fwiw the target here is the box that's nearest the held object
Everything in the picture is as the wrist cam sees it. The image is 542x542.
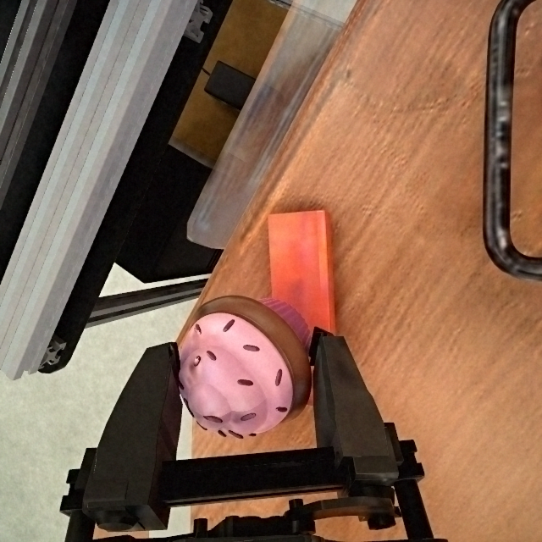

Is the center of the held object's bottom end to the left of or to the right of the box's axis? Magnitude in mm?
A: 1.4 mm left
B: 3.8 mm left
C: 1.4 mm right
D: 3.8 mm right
B
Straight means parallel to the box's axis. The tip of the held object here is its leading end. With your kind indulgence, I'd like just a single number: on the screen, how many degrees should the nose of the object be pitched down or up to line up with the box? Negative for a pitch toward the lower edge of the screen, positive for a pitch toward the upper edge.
-15°
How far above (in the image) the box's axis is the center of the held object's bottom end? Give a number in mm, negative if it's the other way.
-5.2
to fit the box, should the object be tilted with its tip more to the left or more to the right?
left
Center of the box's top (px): (300, 310)
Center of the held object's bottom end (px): (278, 331)
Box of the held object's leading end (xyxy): [247, 296, 313, 364]
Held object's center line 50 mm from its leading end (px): (201, 403)
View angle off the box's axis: 16°
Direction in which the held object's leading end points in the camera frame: [0.49, -0.32, 0.81]
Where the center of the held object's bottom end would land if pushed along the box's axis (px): (292, 320)
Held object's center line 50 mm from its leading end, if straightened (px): (230, 367)
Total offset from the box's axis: 6.5 mm
